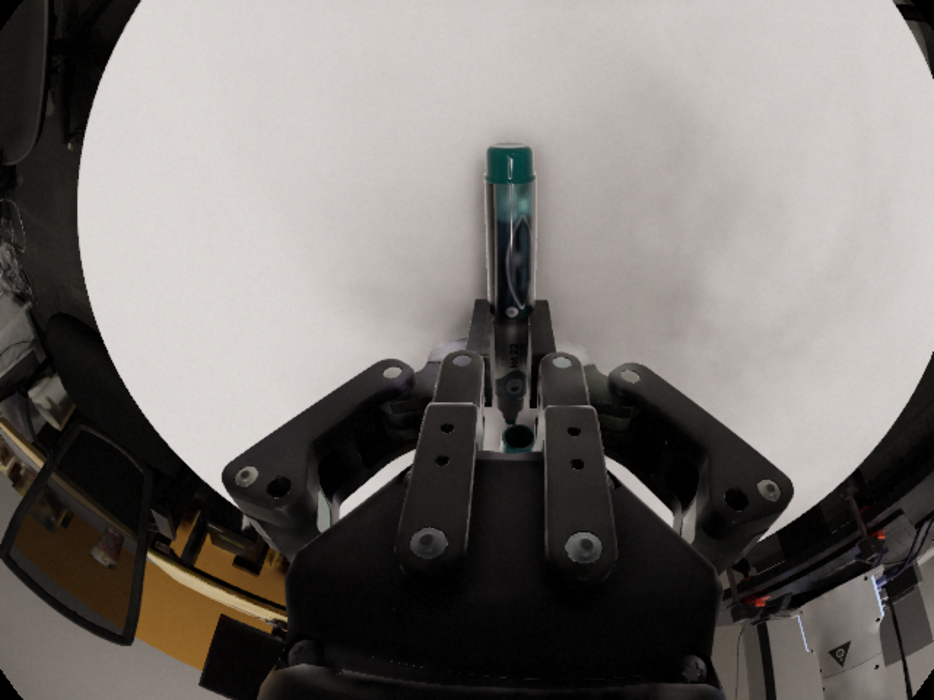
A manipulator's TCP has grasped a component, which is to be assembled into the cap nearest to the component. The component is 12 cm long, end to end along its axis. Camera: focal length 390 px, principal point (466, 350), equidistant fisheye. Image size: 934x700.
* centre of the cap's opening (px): (519, 436)
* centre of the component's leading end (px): (511, 423)
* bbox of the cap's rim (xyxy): [504, 425, 533, 448]
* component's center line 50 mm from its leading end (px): (513, 336)
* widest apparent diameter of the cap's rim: 29 px
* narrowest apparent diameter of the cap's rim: 22 px
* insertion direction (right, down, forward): [0.05, 0.78, 0.62]
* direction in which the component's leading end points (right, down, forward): [0.06, 0.77, 0.63]
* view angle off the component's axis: 40°
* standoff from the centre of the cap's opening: 7.6 mm
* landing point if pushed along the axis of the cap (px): (511, 433)
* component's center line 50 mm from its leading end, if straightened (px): (514, 335)
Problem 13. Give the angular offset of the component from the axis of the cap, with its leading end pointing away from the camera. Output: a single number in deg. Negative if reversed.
1
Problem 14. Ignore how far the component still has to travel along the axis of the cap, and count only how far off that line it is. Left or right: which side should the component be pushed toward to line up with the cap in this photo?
right
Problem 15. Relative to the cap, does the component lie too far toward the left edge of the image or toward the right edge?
It lies too far toward the left edge.
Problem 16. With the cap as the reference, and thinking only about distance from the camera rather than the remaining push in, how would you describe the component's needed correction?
Closer to the camera
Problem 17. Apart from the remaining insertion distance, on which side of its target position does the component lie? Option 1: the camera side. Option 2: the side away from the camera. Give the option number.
2
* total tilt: 1°
